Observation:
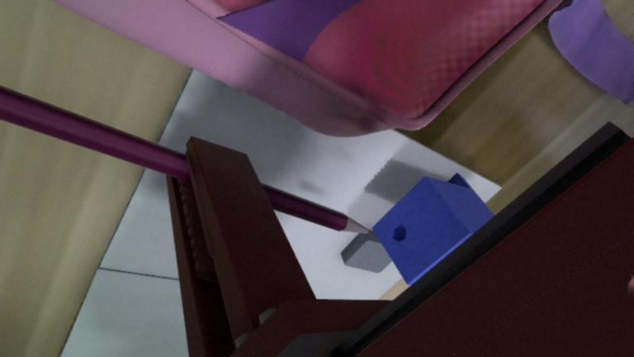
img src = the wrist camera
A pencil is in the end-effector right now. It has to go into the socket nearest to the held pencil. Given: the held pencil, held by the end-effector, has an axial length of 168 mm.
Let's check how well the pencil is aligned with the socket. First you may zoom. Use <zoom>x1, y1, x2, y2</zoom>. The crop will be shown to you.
<zoom>320, 170, 430, 280</zoom>
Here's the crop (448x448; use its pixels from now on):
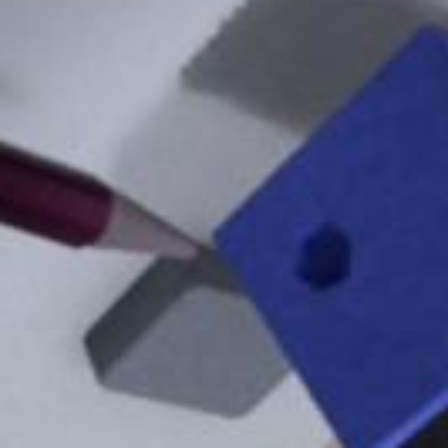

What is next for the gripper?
Swing the pencil's tail end 11 degrees toward the bottom of the picture and 5 degrees toward the viewer, pivoting on its leading end. Shift the pencil 1 mm toward the top of the picture. Then slide it straight in.
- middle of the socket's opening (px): (320, 254)
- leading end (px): (215, 257)
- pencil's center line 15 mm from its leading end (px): (126, 226)
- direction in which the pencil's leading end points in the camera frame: [0.75, 0.32, 0.58]
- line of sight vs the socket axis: 33 degrees
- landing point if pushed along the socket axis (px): (320, 263)
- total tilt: 12 degrees
